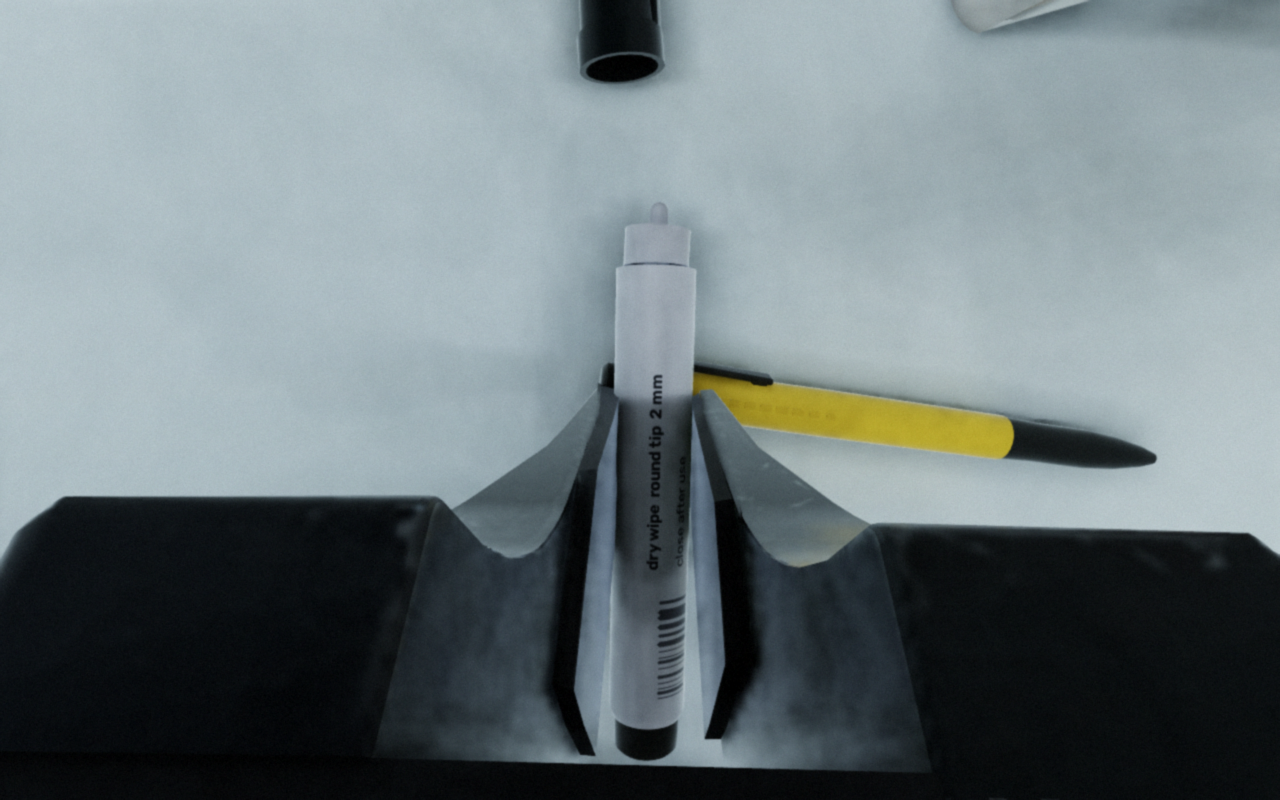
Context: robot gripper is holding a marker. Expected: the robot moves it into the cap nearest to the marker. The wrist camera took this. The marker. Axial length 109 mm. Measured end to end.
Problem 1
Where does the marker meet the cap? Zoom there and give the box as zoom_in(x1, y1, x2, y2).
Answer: zoom_in(370, 0, 940, 570)
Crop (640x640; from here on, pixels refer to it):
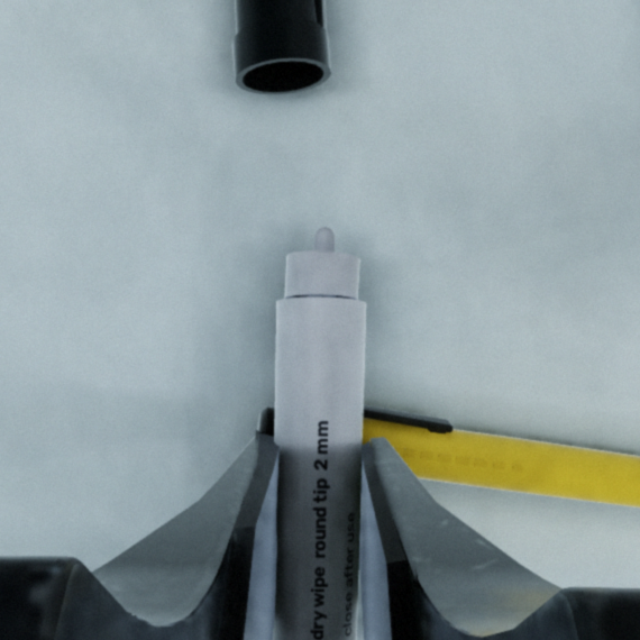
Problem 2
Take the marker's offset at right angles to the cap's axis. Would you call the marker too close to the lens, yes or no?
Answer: Yes
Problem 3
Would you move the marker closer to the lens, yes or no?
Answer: No
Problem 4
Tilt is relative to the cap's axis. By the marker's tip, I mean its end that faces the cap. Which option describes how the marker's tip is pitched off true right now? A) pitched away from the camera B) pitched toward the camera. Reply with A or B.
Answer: A
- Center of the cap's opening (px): [283, 77]
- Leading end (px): [325, 226]
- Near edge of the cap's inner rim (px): [281, 61]
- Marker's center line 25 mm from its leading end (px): [321, 371]
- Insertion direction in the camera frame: [-0.09, -0.99, -0.09]
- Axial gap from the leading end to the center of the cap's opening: 0.0260 m
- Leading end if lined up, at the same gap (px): [296, 230]
